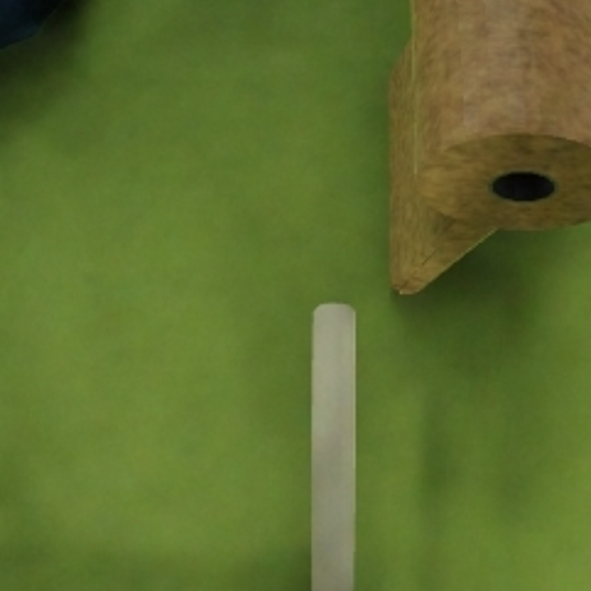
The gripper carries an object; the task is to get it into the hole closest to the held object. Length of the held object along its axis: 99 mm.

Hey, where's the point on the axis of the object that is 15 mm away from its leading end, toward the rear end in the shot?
(333, 450)
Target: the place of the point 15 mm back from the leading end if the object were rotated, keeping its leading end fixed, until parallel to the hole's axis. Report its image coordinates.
(332, 449)
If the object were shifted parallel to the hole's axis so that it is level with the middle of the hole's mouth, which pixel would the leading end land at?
(336, 168)
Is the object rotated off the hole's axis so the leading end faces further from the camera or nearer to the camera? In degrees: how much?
nearer, 5°
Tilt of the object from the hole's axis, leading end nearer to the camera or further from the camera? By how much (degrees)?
nearer, 5°
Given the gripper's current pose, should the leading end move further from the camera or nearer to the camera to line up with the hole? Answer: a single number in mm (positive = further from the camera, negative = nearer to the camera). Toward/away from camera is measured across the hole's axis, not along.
4.1
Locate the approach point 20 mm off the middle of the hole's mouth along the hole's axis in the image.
(529, 351)
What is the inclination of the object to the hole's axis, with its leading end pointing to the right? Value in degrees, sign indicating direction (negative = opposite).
0
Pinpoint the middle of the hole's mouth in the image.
(523, 187)
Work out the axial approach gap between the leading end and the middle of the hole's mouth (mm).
16.8 mm
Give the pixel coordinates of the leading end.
(334, 307)
